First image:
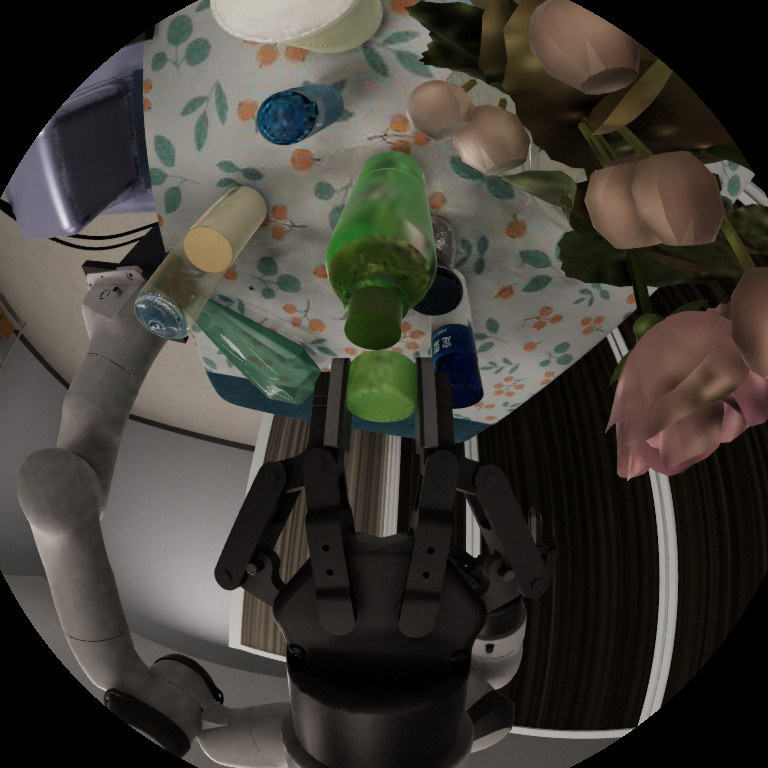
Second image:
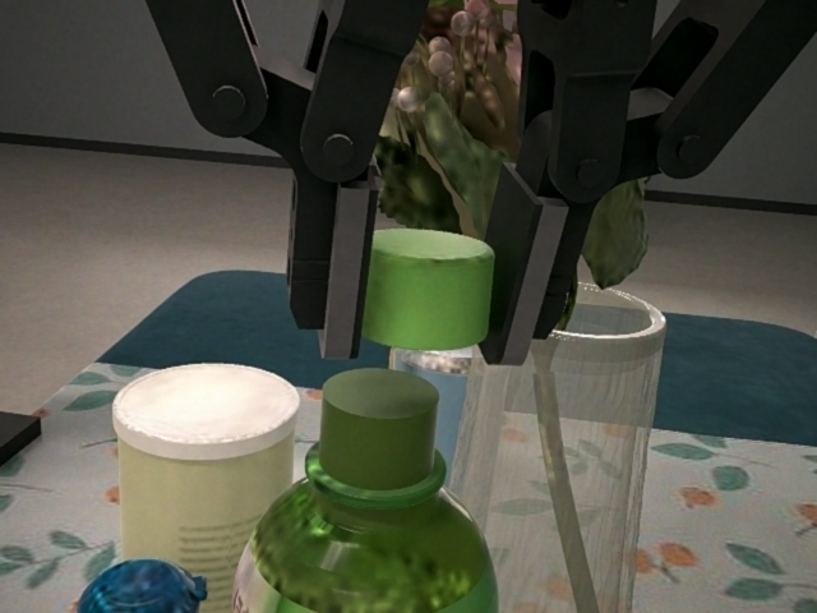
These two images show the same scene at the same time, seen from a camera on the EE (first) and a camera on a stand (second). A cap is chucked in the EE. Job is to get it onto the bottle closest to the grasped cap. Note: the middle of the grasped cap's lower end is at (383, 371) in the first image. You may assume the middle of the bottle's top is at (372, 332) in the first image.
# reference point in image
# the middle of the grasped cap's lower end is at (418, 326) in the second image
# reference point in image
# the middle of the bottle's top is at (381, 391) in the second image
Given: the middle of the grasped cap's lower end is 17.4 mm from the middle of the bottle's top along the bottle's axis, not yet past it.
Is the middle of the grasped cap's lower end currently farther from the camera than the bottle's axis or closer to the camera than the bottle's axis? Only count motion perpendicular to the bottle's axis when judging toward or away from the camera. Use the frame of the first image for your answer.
Farther
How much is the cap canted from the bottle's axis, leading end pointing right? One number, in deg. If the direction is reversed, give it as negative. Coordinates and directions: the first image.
0
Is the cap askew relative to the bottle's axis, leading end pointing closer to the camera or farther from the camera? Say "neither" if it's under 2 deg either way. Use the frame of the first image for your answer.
neither
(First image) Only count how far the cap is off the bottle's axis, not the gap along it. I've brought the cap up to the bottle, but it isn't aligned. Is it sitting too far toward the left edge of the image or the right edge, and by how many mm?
The right edge, 6 mm
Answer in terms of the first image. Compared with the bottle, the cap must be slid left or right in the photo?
Left
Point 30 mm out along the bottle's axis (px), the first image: (366, 389)
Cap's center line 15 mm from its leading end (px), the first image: (381, 401)
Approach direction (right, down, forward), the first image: [0.06, -0.85, 0.52]
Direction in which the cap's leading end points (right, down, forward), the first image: [0.06, -0.84, 0.54]
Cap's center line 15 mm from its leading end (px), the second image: (423, 257)
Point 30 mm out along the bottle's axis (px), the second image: (390, 261)
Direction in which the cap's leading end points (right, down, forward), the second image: [-0.07, 0.95, 0.30]
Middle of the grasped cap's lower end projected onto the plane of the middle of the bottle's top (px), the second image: (411, 401)
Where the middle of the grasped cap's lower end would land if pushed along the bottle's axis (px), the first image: (385, 340)
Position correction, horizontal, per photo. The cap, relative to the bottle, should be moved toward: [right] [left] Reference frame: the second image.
Left
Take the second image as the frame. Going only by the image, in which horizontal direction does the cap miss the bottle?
Rightward
